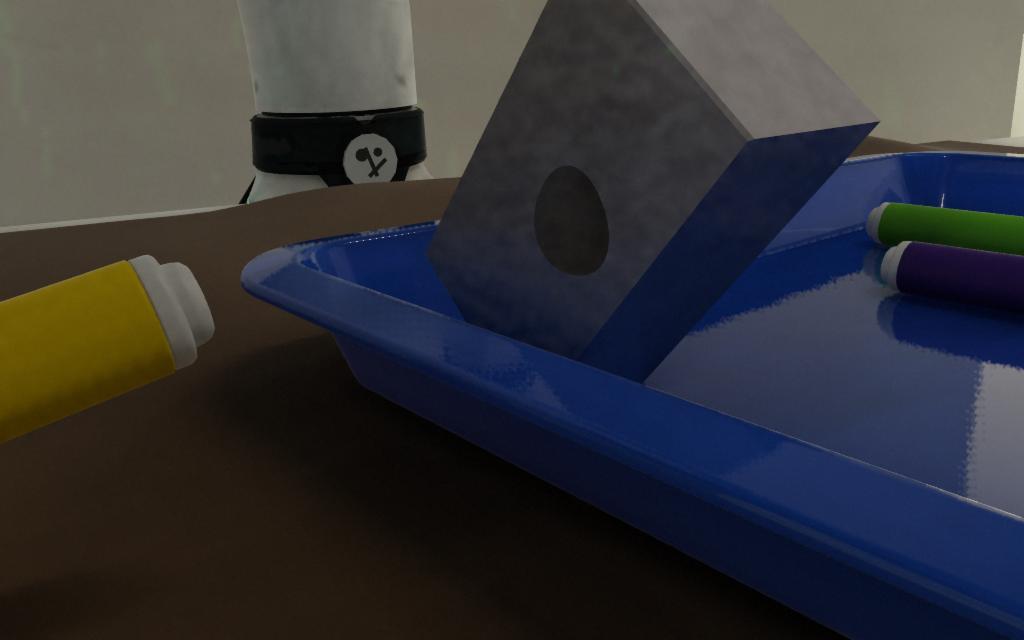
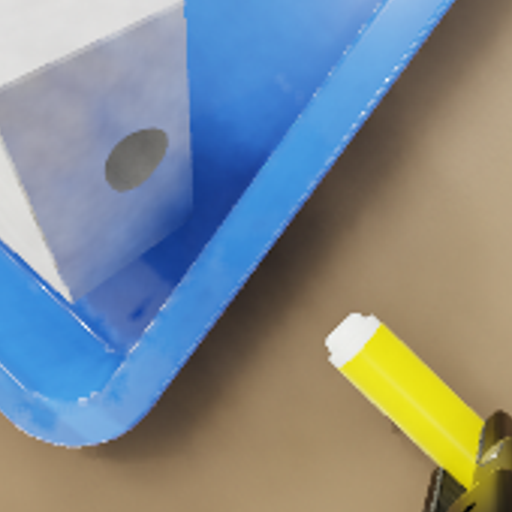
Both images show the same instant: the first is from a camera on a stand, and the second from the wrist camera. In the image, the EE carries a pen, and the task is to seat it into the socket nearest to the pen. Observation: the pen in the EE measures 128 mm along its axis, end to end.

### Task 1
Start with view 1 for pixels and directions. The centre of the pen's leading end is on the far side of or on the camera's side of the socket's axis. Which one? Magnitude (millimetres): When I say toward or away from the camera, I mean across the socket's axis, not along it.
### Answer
Camera's side, 2 mm
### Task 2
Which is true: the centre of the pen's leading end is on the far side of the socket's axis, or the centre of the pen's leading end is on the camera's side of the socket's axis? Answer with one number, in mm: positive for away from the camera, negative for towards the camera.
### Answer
-2
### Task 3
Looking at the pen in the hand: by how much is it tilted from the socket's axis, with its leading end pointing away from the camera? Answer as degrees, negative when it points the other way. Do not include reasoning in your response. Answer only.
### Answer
-9
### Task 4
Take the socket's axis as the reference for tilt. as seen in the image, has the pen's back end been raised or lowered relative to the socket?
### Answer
it's been lowered.
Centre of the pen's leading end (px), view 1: [200, 299]
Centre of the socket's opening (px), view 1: [569, 223]
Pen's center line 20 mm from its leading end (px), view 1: [41, 359]
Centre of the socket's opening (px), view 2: [136, 159]
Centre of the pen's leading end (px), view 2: [338, 327]
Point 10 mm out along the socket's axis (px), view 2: [164, 184]
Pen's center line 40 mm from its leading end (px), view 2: [455, 438]
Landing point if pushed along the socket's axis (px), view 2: [140, 154]
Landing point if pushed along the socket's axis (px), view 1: [576, 225]
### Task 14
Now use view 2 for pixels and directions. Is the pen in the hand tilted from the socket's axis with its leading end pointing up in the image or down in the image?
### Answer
Up
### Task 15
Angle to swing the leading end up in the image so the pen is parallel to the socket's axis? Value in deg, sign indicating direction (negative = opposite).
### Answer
-3
